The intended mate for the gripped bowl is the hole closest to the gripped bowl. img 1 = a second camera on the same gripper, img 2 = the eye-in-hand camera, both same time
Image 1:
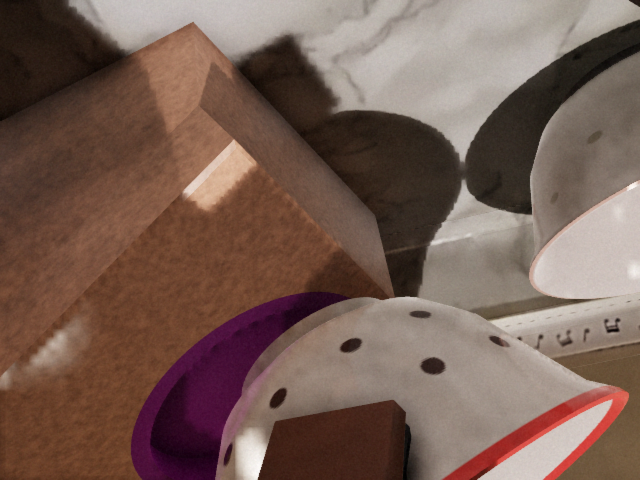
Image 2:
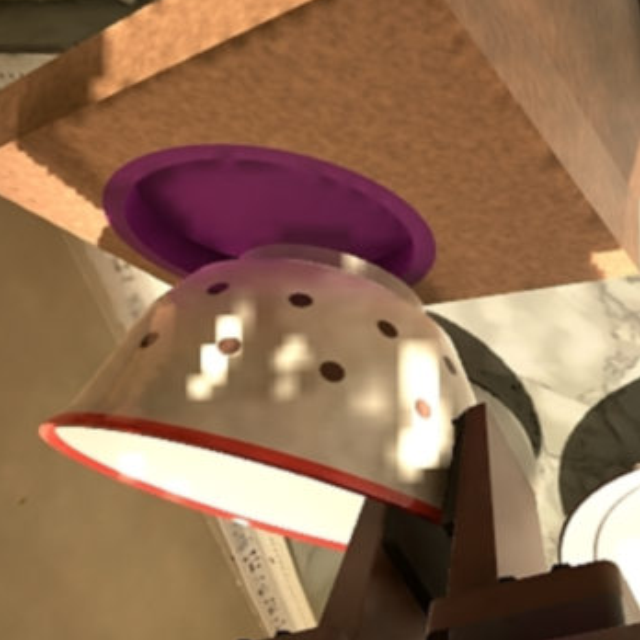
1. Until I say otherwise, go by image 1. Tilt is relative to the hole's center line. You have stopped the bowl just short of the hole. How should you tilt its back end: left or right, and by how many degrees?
Right, 4°
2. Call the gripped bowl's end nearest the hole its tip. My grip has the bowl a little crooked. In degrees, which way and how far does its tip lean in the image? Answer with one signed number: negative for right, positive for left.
-4°
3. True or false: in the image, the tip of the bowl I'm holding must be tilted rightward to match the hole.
False
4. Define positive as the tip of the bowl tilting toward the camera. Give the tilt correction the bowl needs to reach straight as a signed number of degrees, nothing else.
-6
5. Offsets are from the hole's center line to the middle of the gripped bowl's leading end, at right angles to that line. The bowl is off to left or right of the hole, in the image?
Right
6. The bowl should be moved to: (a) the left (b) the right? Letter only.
a
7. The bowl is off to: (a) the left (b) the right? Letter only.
b
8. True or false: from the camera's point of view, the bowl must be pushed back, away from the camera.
True
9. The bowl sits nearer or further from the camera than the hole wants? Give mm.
Nearer, 9.6 mm.
